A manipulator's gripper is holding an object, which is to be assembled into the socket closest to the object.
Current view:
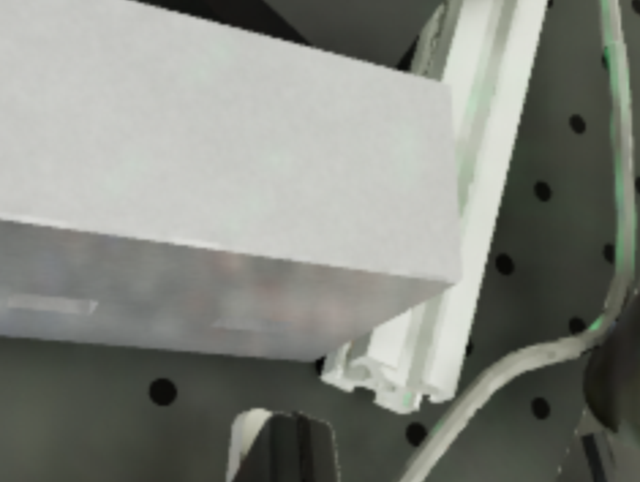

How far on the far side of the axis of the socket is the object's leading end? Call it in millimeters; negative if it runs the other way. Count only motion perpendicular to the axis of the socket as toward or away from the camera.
-0.7
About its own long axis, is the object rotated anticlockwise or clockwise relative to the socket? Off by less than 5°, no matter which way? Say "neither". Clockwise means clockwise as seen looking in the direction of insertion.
Clockwise
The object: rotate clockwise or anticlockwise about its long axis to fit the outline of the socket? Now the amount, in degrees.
Anticlockwise, 19°
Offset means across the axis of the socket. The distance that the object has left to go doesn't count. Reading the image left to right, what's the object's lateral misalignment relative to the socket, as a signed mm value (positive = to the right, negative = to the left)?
+1.0 mm
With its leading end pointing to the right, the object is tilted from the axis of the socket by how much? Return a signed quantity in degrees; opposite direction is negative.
+6
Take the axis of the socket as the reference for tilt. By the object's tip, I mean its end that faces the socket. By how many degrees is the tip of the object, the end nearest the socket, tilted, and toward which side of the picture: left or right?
6° to the right
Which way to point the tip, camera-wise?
Toward the camera.
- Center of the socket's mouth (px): (252, 324)
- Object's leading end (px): (259, 411)
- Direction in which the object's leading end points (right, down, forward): [0.07, -0.94, 0.33]
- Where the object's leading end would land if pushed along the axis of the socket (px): (258, 323)
